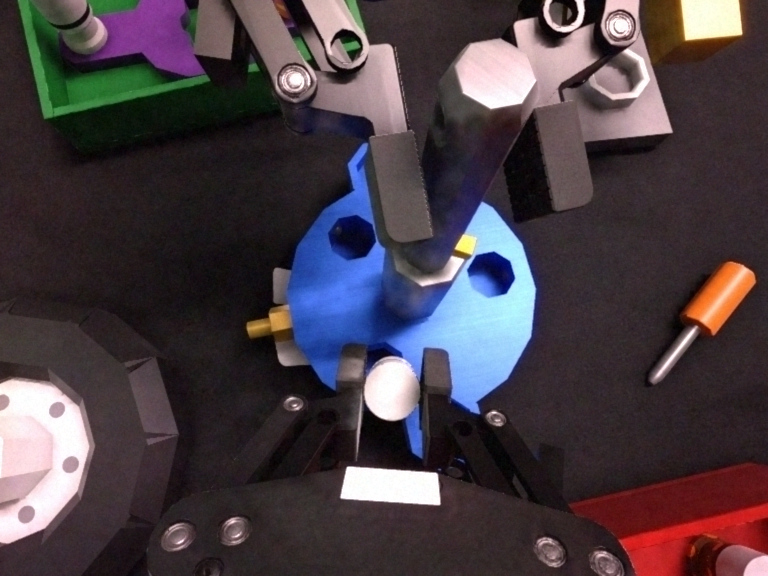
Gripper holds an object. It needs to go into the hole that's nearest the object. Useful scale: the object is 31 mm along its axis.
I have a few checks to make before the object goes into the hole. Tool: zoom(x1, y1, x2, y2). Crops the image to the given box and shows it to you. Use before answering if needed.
zoom(310, 310, 460, 460)
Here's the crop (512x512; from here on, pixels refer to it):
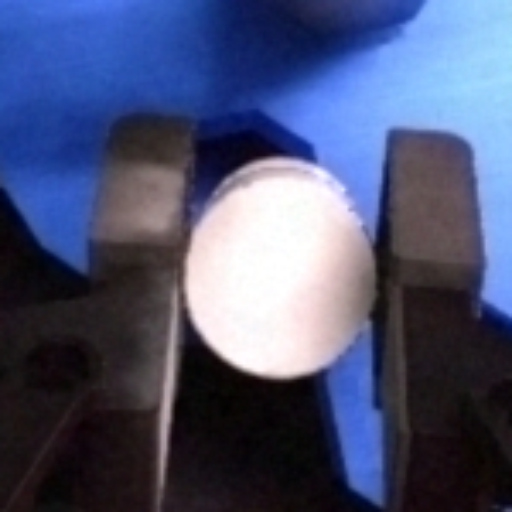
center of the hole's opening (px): (241, 196)
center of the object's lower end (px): (280, 239)
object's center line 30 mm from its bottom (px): (280, 276)

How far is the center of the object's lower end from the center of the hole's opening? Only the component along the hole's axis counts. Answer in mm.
Can't tell exactly when looking along the axis: roughly 0 to 19 mm. A side view would settle it.
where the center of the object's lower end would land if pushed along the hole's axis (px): (279, 241)
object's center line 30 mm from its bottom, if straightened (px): (297, 220)

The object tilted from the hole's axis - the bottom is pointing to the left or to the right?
right

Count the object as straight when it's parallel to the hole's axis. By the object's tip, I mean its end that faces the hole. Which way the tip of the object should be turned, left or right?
It should be turned to the left.

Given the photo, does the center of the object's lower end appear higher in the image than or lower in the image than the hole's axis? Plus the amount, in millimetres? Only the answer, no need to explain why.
lower, 5 mm

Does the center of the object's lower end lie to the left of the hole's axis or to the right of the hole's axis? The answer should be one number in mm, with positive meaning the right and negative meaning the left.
4

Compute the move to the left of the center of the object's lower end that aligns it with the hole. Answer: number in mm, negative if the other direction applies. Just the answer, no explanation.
4

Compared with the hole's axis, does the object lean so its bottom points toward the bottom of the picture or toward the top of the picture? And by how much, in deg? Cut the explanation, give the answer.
up, 10°

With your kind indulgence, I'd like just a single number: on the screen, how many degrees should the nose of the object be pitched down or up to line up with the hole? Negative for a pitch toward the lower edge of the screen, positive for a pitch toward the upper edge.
-10°
